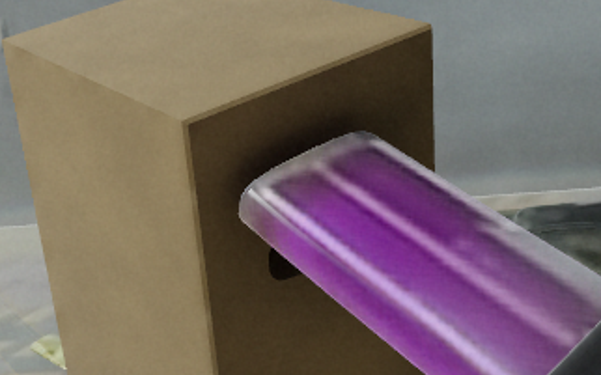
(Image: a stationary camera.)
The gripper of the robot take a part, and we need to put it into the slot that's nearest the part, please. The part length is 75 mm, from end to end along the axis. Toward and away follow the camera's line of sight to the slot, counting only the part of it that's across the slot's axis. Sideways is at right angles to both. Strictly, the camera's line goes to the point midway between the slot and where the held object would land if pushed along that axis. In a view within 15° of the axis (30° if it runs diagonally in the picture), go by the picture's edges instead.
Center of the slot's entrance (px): (335, 229)
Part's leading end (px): (303, 170)
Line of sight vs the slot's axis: 50 degrees
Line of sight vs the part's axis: 57 degrees
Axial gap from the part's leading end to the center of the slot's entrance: 4 mm
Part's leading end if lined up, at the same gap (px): (354, 238)
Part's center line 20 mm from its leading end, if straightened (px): (423, 224)
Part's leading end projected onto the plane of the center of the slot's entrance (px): (285, 162)
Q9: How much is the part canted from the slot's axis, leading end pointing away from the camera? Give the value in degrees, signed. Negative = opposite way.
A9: -10
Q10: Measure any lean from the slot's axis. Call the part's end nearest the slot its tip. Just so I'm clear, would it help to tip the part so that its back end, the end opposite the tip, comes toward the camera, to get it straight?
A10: Yes
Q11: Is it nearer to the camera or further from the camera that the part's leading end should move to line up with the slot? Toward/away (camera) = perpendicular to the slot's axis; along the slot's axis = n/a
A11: Further
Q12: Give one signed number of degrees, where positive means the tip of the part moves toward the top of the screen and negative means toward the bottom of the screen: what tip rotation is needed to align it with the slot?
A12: -10
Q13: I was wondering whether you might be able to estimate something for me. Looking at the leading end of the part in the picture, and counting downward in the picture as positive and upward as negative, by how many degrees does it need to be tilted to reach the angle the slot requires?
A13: +10°
